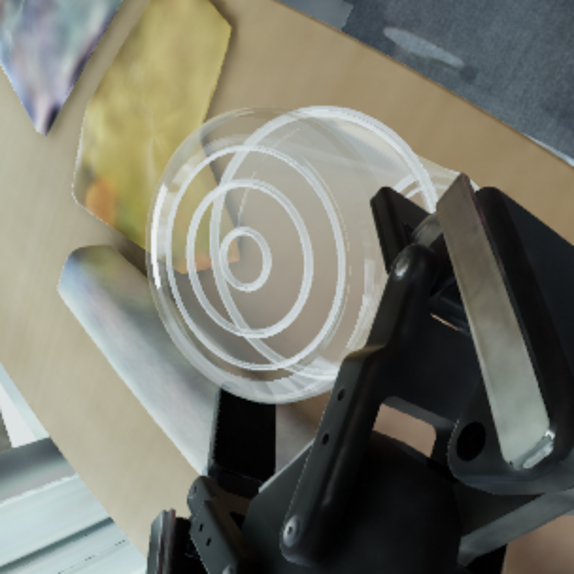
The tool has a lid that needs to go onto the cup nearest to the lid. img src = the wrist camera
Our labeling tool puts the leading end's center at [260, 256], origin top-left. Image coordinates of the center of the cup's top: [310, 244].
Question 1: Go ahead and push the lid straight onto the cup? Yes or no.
No. Shift the lid 0.18 cm toward the top of the picture and 1.10 cm toward the viewer. Then guide it straight on.

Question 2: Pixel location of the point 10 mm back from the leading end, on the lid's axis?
[240, 259]

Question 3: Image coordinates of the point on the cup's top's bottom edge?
[327, 381]

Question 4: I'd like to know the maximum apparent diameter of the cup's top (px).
274

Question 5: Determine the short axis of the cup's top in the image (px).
231

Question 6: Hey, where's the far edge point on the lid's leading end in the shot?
[161, 268]

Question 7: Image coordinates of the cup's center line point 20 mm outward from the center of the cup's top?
[274, 248]

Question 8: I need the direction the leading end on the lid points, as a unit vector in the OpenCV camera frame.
[0.53, -0.11, 0.84]

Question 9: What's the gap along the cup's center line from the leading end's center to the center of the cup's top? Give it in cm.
1.36 cm

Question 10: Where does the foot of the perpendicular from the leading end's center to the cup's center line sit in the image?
[286, 247]

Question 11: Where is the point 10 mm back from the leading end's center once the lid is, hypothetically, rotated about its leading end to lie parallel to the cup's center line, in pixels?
[240, 259]

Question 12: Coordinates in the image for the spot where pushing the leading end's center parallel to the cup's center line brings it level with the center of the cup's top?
[284, 253]
